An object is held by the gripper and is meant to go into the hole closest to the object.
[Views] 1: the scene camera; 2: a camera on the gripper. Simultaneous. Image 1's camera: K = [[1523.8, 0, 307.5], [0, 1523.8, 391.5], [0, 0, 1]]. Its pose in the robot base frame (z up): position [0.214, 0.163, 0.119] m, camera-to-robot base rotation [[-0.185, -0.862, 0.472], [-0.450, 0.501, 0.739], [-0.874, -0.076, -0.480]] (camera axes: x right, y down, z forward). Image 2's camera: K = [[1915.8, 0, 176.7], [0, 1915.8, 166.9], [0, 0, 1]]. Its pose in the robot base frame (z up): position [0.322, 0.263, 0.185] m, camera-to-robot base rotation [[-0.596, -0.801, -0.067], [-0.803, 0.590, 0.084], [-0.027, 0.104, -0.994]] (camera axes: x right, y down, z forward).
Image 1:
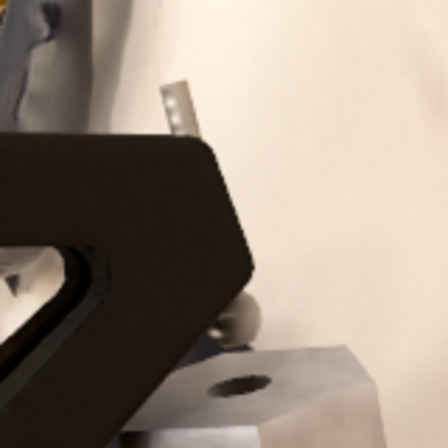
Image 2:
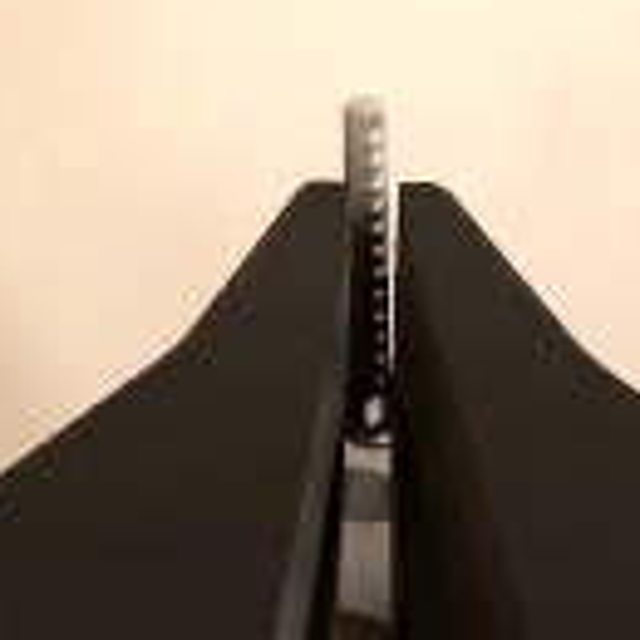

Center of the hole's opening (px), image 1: (239, 386)
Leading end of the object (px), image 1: (239, 343)
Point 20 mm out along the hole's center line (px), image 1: (201, 189)
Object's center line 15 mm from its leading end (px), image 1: (202, 194)
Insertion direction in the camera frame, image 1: [0.17, 0.94, 0.28]
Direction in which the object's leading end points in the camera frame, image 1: [0.23, 0.95, 0.20]
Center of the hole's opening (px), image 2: (360, 494)
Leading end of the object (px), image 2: (369, 438)
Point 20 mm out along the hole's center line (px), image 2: (388, 247)
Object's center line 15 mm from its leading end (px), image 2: (370, 252)
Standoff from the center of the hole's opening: 4.3 mm
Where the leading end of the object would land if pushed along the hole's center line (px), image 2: (363, 488)
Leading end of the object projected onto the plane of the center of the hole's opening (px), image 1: (247, 384)
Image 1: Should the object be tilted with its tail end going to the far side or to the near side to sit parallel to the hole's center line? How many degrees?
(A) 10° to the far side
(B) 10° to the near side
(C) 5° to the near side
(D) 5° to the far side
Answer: C
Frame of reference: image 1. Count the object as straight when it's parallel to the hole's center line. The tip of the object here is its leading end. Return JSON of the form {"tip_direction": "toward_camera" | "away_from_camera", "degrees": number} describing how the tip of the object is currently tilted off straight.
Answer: {"tip_direction": "toward_camera", "degrees": 5}
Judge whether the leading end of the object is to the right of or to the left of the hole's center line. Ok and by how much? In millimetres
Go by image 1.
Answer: Right, 0.8 mm
